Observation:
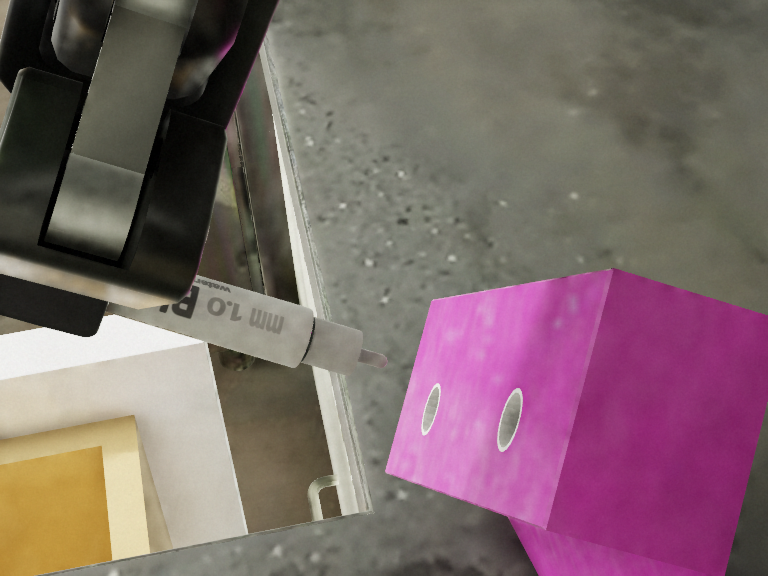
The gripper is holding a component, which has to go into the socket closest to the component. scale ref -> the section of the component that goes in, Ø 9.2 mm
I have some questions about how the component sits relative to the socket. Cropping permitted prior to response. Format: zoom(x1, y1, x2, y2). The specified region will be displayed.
zoom(160, 166, 570, 576)
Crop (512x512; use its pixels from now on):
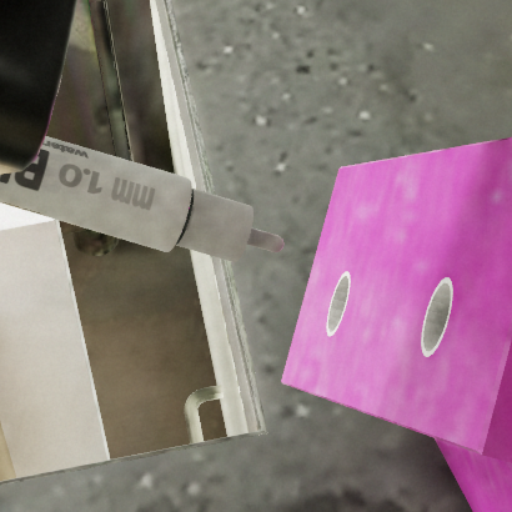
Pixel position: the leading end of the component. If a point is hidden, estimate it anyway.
(283, 246)
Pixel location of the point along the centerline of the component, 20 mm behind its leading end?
(164, 210)
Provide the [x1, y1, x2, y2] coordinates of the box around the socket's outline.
[423, 282, 450, 351]
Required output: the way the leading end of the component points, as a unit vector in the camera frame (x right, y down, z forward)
[0.92, 0.29, 0.26]
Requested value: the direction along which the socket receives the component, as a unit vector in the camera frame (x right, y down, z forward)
[0.94, 0.28, 0.18]
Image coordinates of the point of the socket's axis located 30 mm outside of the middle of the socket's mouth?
(255, 265)
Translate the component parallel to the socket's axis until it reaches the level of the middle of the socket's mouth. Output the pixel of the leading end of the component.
(429, 288)
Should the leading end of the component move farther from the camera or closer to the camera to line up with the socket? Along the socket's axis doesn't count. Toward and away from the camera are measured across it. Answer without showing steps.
closer
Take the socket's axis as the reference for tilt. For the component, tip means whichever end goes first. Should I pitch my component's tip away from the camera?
No.
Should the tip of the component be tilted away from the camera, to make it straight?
No
